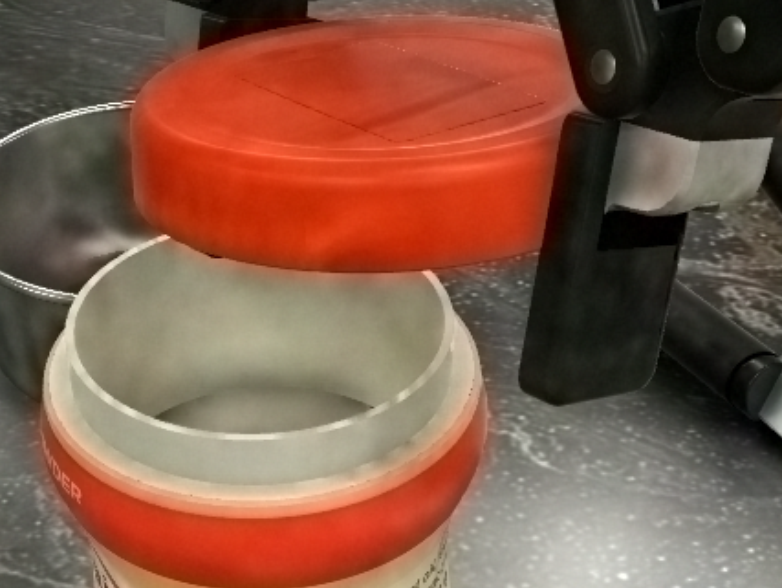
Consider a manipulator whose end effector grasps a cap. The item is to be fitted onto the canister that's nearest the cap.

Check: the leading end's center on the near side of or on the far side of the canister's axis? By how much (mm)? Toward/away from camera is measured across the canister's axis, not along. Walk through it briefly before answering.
Leading end at [385, 176], canister at [259, 318]
Gap along the axis ≈ 30.6 mm
Pushed straight on, it lands at [382, 350]
Its miss has a component of 33.2 px to the near side
Scale that way ≈ 3.51 px/mm
Offset = 33.2 / 3.51 = 9.5 mm
Answer: Near side, 9.5 mm
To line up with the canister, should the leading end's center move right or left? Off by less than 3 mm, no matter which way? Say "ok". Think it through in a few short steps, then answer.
Leading end at [385, 176], canister at [259, 318]
Gap along the axis ≈ 30.6 mm
Pushed straight on, it lands at [382, 350]
Its miss has a component of 122.5 px right
Scale that way ≈ 6.16 px/mm
Offset = 122.5 / 6.16 = 19.9 mm
Answer: Left
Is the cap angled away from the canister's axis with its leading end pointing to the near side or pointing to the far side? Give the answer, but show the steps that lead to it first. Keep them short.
If it were straight, the cap would be seen about 61° from end-on
It's seen about 71° from end-on
Its top leans 71 - 61 = 10° to the far side, so its leading end points to the near side
Answer: Near side
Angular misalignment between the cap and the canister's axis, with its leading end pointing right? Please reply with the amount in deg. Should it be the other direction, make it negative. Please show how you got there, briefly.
Leading end at [385, 176]
10 mm back along its center line: [384, 108]
If it were straight, that would be at [387, 113]
The difference has a component of 2.0 px left
At about 6.97 px/mm, that's 2.0 / 6.97 = 0.3 mm
Its top leans asin(0.3 / 10) = 2° that way, so its leading end points right
Answer: 2
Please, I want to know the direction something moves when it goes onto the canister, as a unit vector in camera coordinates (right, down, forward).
[0.02, 0.71, 0.71]
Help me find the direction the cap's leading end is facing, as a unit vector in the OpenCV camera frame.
[0.05, 0.82, 0.57]
